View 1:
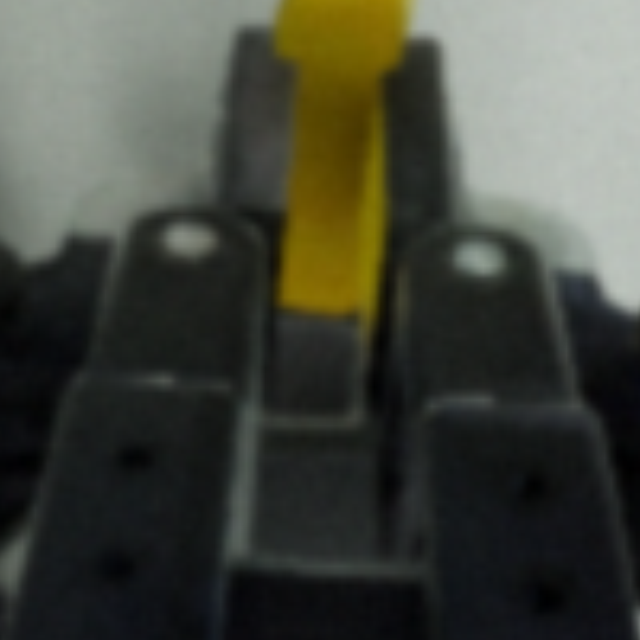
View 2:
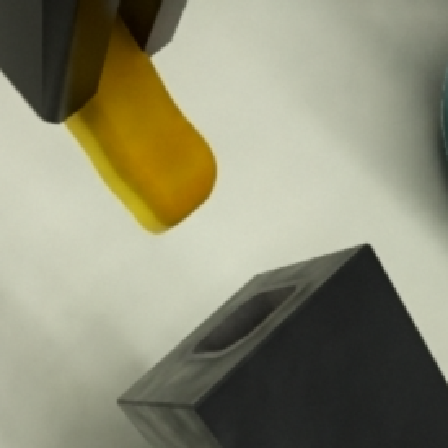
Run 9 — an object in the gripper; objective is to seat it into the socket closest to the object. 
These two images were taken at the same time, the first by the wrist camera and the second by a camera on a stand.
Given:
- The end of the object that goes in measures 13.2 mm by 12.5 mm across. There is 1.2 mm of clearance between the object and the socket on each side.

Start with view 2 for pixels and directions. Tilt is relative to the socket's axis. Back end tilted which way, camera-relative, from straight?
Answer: Toward the camera.
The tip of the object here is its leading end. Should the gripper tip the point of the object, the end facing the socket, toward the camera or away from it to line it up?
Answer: Toward the camera
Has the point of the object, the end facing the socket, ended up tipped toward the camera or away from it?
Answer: Away from it
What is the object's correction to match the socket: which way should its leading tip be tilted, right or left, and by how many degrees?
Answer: Right, 2 degrees
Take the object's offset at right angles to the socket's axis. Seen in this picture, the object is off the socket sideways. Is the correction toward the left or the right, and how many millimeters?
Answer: Toward the left, 1.5 mm
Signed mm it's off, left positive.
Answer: -1.5 mm
